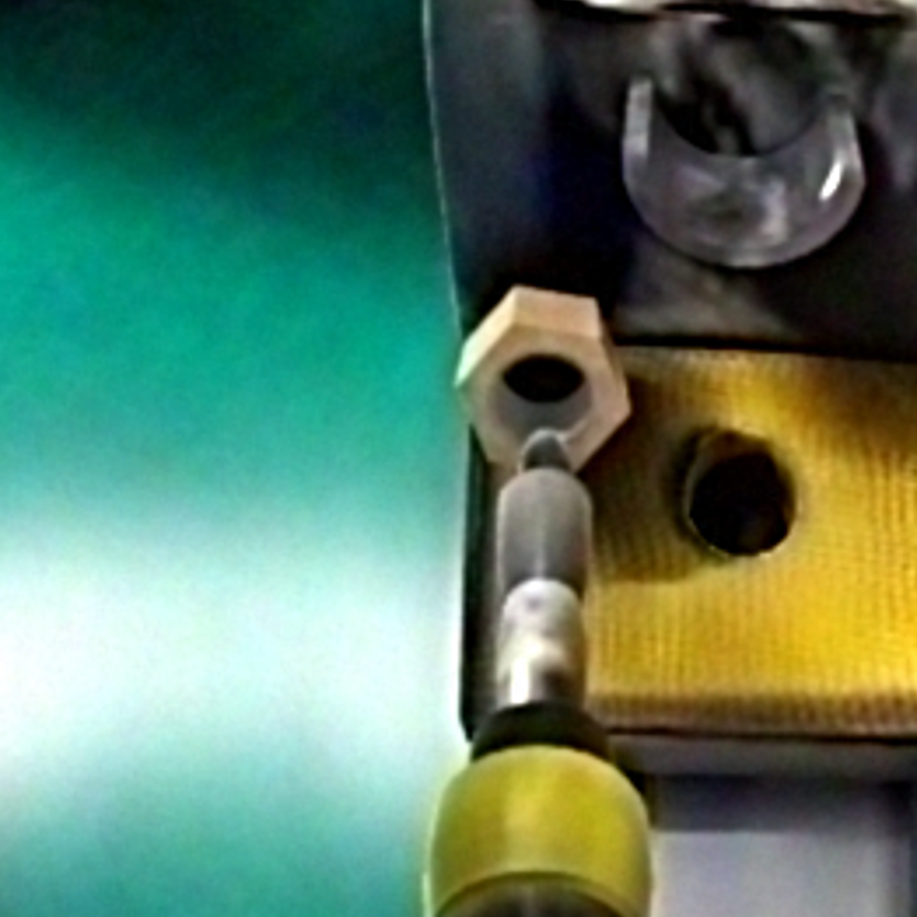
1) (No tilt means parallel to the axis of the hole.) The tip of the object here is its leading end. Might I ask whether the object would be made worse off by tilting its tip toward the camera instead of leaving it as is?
Yes

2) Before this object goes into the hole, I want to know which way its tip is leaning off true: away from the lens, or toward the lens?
Toward the lens

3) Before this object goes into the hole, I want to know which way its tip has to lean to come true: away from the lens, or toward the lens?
Away from the lens

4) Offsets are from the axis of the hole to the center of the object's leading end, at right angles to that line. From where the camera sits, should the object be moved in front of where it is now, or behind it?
in front
